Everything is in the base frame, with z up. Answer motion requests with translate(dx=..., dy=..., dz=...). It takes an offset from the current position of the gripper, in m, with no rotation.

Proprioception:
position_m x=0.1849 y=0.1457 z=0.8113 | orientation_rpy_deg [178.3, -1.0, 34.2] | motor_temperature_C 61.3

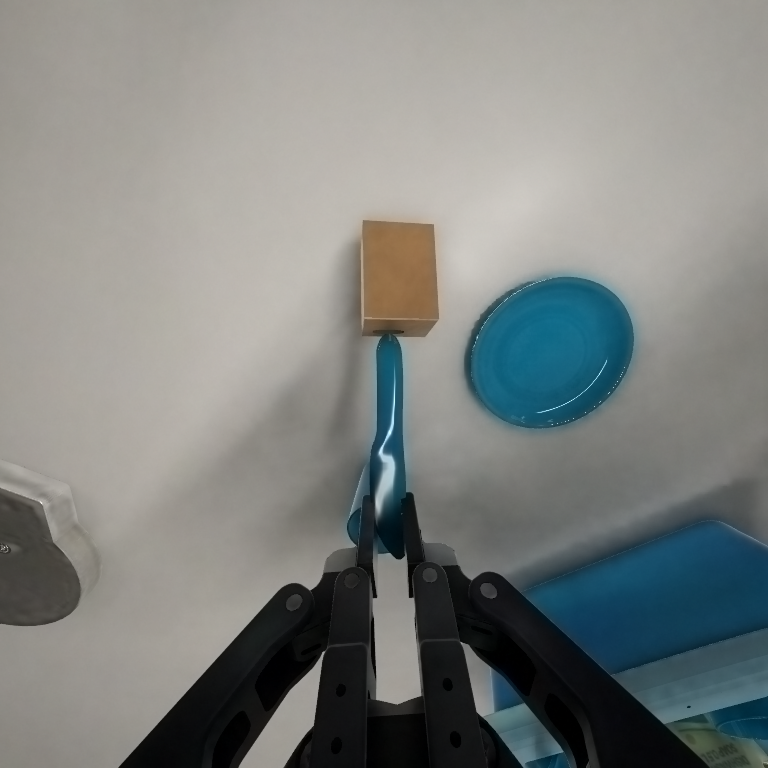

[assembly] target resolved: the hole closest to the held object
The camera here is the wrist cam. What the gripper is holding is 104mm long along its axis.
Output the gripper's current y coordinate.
0.1457
